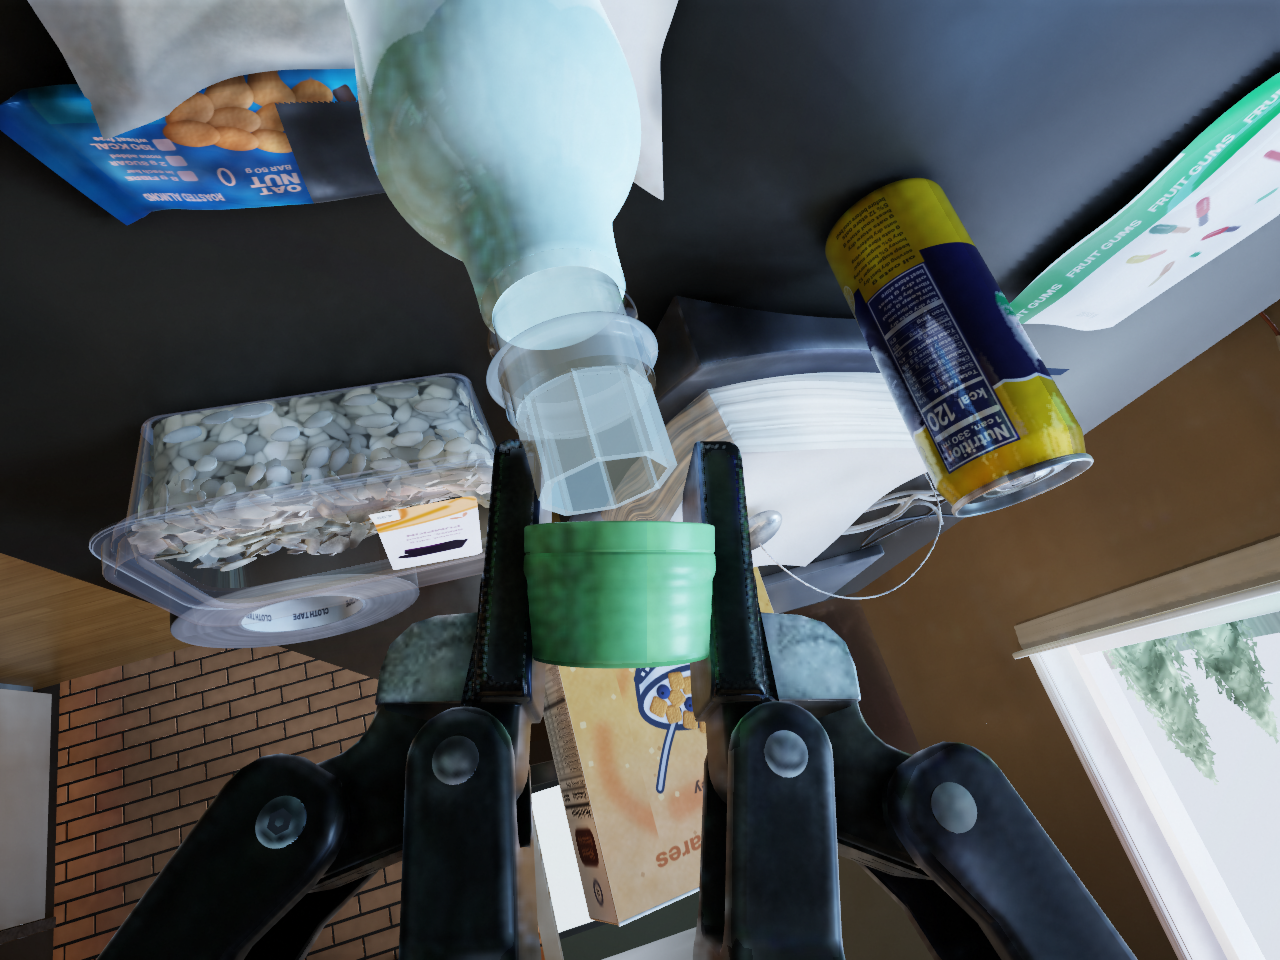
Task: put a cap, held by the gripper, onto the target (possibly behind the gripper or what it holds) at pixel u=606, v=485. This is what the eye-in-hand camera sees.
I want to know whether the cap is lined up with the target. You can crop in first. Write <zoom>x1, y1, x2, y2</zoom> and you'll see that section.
<zoom>470, 340, 780, 650</zoom>
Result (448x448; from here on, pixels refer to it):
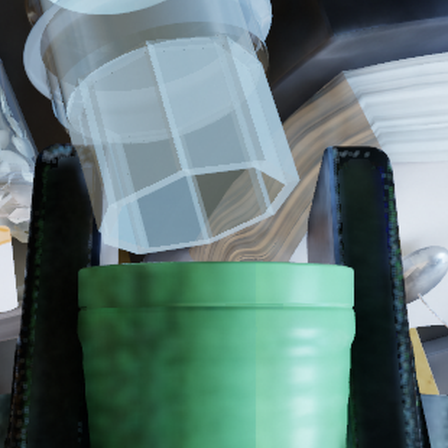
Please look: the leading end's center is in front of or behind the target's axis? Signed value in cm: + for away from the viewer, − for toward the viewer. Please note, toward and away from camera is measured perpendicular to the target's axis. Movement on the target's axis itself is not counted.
-0.1
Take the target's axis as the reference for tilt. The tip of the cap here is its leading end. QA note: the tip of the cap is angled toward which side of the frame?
Right
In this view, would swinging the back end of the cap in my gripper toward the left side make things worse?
Yes
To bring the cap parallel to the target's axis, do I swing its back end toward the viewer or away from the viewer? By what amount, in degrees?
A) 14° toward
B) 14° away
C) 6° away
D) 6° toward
A
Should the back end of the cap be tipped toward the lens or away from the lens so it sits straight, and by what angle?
Toward the lens, 14°
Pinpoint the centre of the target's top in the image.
(197, 210)
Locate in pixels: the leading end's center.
(216, 270)
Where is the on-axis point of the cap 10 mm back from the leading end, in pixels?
(216, 376)
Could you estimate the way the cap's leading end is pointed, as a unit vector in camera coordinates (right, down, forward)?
[-0.01, -0.99, 0.13]
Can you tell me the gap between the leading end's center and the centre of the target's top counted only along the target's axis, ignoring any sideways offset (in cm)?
0.7 cm
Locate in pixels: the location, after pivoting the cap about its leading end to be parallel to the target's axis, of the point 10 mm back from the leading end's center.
(245, 370)
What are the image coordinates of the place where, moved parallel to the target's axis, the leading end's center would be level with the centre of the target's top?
(198, 207)
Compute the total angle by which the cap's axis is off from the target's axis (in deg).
21°
